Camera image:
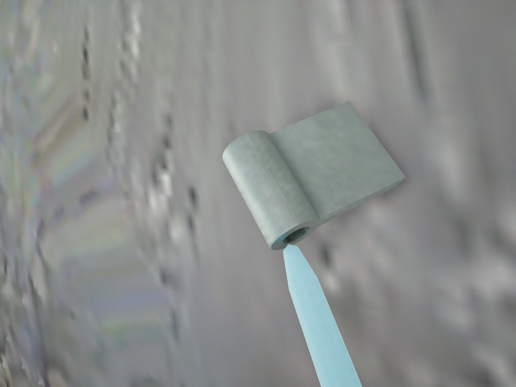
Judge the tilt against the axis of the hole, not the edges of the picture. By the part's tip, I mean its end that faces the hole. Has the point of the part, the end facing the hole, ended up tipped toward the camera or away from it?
Away from it

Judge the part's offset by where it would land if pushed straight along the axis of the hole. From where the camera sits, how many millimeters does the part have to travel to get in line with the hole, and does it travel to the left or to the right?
3.2 mm, to the right

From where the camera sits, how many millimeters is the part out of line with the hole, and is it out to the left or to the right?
3.2 mm, to the left

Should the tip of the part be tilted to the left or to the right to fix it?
The tip should be tilted to the left.

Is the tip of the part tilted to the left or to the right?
The tip is tilted to the right.
